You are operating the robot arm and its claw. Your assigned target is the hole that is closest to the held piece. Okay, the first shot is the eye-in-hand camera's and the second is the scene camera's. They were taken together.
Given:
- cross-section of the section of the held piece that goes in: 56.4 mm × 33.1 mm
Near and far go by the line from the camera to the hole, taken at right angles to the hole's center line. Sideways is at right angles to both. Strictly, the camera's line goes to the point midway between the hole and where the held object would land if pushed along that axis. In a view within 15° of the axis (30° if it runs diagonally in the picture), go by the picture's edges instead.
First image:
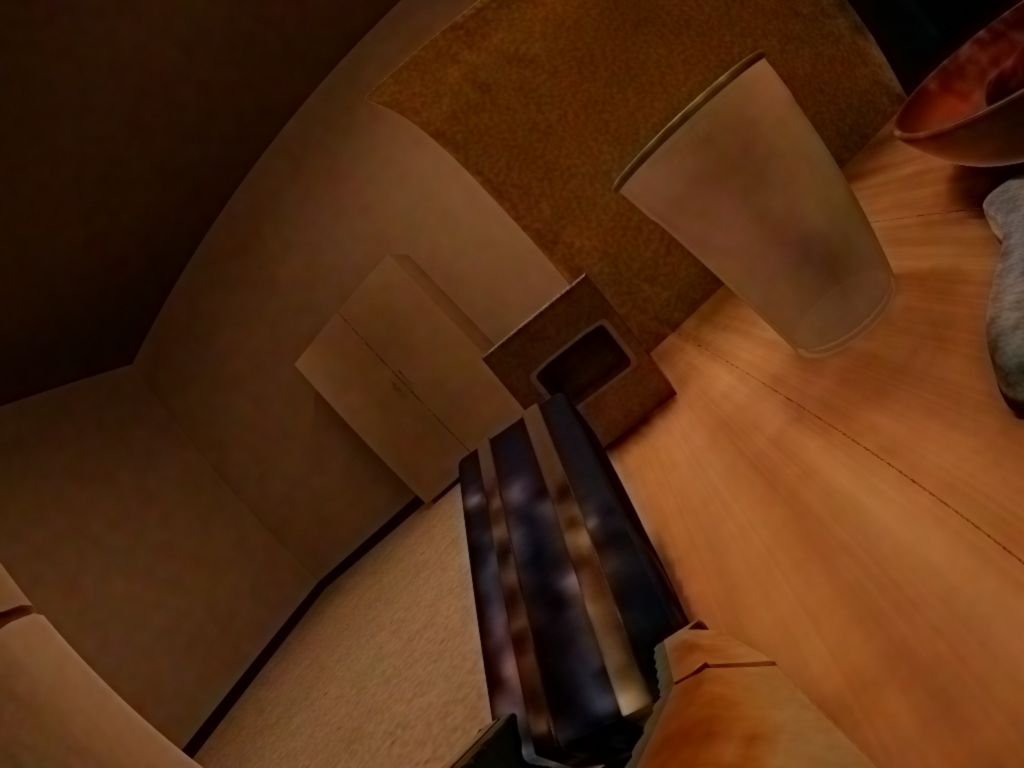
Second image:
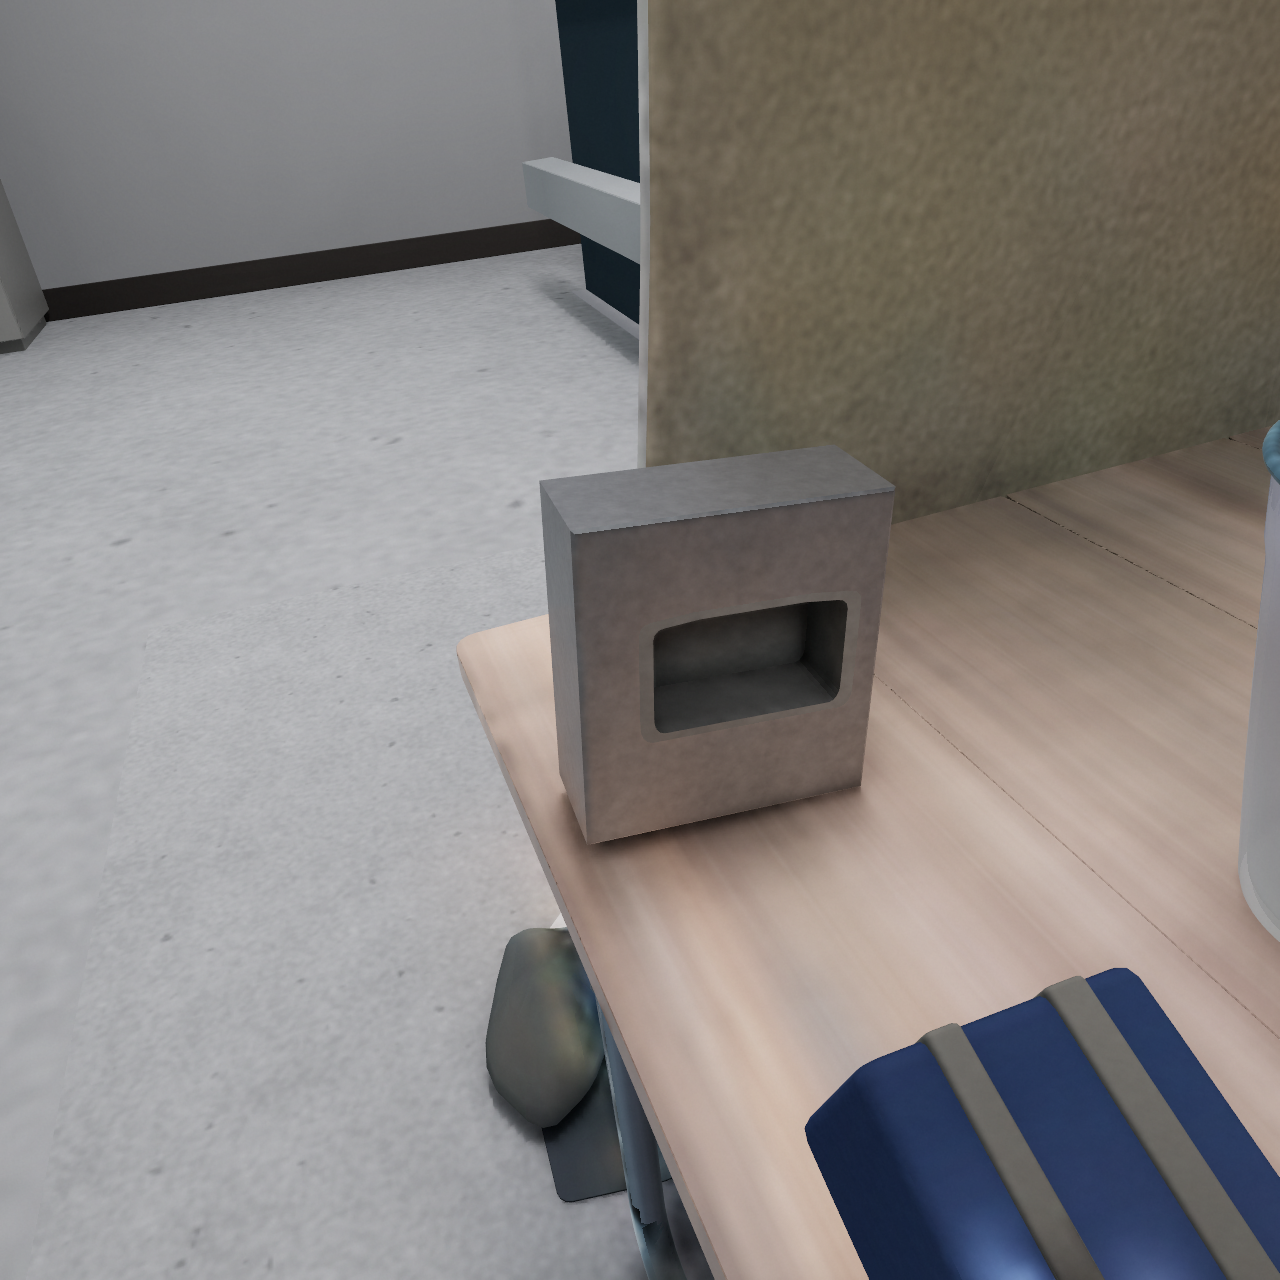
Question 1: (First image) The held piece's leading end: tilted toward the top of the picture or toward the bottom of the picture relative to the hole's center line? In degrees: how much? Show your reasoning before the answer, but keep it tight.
Leading end at (526, 447)
50 mm back along its center line: (550, 522)
If it were straight, that would be at (507, 497)
The difference has a component of 26.6 px toward the bottom of the picture
At about 2.44 px/mm, that's 26.6 / 2.44 = 10.9 mm
Its tail end leans asin(10.9 / 50) = 13° that way, so its leading end points toward the top of the picture
So: Up, 13°
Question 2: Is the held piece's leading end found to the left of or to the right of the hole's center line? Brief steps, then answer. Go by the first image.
Leading end at (526, 447), hole at (583, 369)
Gap along the axis ≈ 138.7 mm
Pushed straight in, it lands at (552, 375)
Its miss has a component of 30.0 px to the left
Scale that way ≈ 1.44 px/mm
Offset = 30.0 / 1.44 = 20.8 mm
So: Left
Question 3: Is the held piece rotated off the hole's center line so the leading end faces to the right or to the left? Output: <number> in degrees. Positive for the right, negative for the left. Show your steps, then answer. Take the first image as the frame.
Leading end at (526, 447)
50 mm back along its center line: (550, 522)
If it were straight, that would be at (507, 497)
The difference has a component of 42.2 px to the right
At about 2.78 px/mm, that's 42.2 / 2.78 = 15.2 mm
Its tail end leans asin(15.2 / 50) = 18° that way, so its leading end points to the left
So: -18
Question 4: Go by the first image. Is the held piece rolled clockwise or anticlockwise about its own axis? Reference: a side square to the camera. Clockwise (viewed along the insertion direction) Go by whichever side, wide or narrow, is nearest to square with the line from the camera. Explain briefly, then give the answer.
Across its leading end, its midline runs from (476, 480) to (578, 411)
Square to the camera, that would run from (467, 465) to (585, 427)
So it's rolled about 20° anticlockwise
So: Anticlockwise
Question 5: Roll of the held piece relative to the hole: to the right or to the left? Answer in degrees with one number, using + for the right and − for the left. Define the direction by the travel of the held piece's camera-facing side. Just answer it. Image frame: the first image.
+5
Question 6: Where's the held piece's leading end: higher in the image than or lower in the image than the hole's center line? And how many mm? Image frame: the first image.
Lower, 5.0 mm
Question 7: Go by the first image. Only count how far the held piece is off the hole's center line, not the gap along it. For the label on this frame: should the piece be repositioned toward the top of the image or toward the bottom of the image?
Top
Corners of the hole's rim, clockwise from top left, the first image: (533, 374), (600, 322), (633, 363), (565, 414)
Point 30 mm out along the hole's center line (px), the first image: (581, 379)
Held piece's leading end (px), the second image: (963, 1039)
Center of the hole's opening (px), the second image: (751, 665)
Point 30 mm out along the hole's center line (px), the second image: (794, 720)
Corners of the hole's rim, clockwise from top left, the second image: (653, 627), (849, 595), (838, 700), (654, 735)
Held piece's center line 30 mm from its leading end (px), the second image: (1070, 1228)
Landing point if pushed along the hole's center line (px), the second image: (689, 647)
